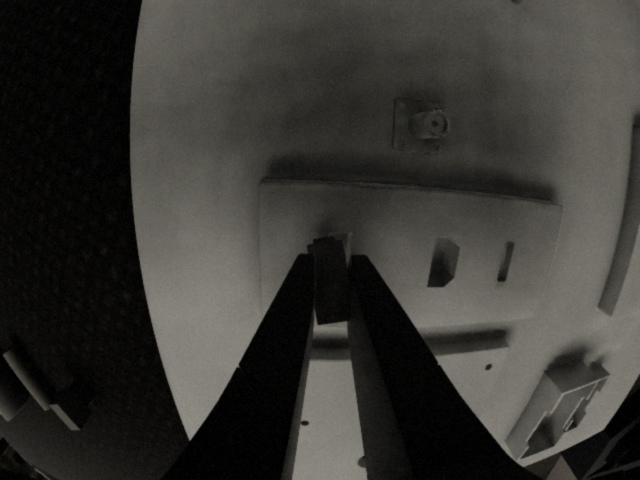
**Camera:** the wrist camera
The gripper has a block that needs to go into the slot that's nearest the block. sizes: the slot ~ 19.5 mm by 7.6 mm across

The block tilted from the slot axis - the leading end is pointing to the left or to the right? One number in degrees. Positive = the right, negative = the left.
0
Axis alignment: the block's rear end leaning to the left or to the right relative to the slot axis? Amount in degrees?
0 deg
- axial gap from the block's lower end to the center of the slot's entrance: 2.8 mm
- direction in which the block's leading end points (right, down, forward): [-0.03, -0.28, 0.96]
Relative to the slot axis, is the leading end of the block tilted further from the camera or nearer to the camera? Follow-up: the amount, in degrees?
1 deg further
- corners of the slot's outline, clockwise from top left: (328, 232), (352, 233), (347, 289), (325, 289)
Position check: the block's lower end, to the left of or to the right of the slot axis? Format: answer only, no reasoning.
left
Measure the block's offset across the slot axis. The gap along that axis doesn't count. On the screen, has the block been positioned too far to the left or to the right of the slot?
It has been positioned too far to the left.
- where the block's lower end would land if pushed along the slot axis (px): (327, 262)
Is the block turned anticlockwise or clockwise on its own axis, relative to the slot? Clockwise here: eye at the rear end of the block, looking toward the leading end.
anticlockwise
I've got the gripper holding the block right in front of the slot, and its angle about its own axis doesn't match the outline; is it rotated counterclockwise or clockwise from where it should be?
It's rotated 10° counterclockwise from where it should be.
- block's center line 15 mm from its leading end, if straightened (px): (330, 286)
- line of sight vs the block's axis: 21 deg
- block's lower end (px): (327, 265)
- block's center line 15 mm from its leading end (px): (330, 286)
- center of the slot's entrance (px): (338, 261)
